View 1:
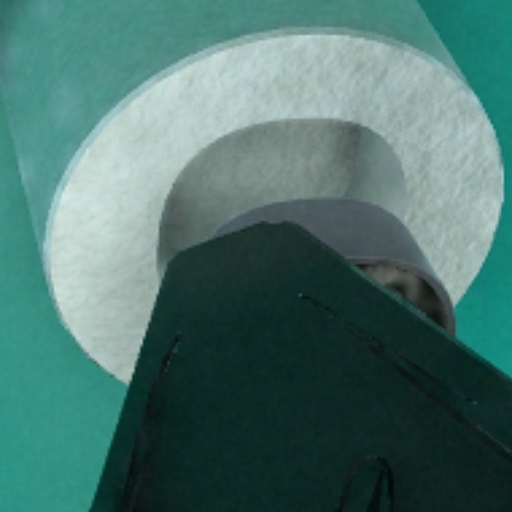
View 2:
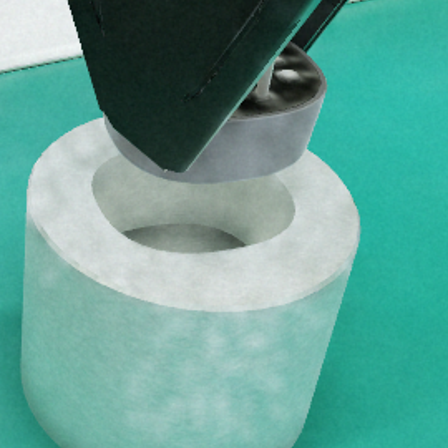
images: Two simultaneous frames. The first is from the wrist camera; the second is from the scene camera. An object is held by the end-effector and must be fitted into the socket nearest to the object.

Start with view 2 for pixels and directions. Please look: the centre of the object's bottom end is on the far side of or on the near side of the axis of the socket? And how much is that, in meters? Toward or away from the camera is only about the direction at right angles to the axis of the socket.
Near side, 0.0022 m
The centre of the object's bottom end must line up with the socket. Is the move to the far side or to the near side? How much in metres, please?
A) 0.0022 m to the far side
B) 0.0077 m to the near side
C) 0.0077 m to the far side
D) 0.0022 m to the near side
A
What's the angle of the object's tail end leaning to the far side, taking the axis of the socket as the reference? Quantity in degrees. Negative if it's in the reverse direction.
-1
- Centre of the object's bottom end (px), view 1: (294, 306)
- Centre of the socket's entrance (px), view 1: (283, 238)
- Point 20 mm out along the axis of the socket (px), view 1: (338, 370)
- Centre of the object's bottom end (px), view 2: (203, 133)
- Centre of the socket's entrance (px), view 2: (192, 193)
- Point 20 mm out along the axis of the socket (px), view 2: (212, 71)
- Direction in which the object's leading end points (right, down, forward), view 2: [-0.05, 0.80, 0.59]
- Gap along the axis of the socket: 0.0116 m
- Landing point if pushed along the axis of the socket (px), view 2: (191, 203)
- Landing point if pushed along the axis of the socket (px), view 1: (264, 231)
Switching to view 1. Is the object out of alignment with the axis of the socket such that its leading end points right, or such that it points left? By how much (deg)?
Right, 1°
